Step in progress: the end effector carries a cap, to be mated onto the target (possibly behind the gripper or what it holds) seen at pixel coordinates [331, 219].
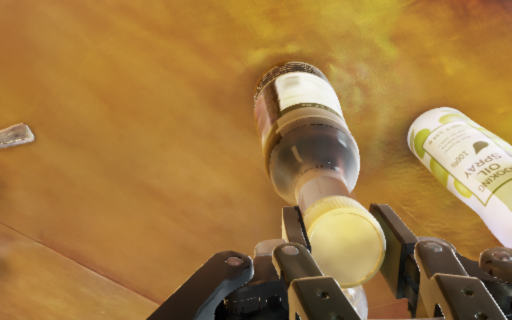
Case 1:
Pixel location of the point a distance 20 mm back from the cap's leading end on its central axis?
[345, 249]
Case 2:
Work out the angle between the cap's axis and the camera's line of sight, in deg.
20°
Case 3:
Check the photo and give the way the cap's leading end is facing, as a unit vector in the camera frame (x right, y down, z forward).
[0.02, -0.11, 0.99]
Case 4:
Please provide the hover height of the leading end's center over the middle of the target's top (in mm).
7 mm
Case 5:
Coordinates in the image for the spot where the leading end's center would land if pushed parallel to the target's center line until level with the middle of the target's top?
[332, 224]
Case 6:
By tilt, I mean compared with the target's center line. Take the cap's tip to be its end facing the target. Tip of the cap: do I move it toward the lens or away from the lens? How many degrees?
Toward the lens, 18°
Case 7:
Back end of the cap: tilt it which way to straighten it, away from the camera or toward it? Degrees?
Away from the camera, 18°
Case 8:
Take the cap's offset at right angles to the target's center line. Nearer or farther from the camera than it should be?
farther
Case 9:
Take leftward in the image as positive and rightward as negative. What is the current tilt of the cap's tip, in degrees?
5°
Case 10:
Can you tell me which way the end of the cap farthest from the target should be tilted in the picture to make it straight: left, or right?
Left
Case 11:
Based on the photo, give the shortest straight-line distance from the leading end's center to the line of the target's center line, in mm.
3 mm
